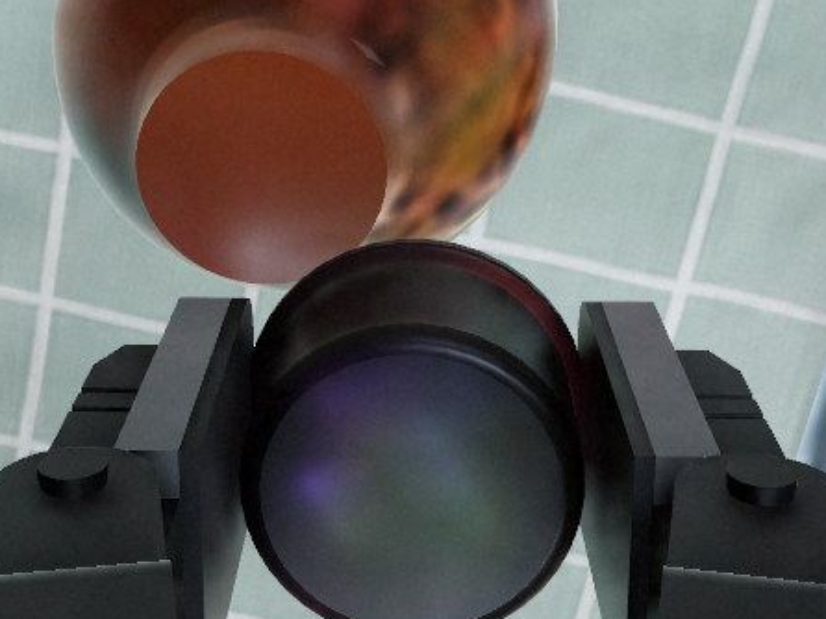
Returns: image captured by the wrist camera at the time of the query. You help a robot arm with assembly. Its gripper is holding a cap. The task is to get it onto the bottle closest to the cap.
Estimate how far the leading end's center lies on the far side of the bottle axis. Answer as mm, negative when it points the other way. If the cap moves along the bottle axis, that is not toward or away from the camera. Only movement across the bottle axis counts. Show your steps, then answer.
Leading end at (415, 398), bottle at (260, 171)
Gap along the axis ≈ 13.9 mm
Pushed straight on, it lands at (420, 331)
Its miss has a component of 126.8 px away from the camera
Scale that way ≈ 8.53 px/mm
Offset = 126.8 / 8.53 = 14.9 mm
Answer: 14.9

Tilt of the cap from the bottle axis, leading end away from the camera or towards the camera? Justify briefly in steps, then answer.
Leading end at (415, 398)
20 mm back along its center line: (411, 490)
If it were straight, that would be at (406, 515)
The difference has a component of 24.5 px towards the camera
At about 9.65 px/mm, that's 24.5 / 9.65 = 2.5 mm
Its back end leans asin(2.5 / 20) = 7° that way, so its leading end points away from the camera
Answer: away

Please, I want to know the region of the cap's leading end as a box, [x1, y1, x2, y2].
[247, 237, 585, 550]

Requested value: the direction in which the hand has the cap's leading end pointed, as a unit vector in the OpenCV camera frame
[0.04, -0.26, 0.96]
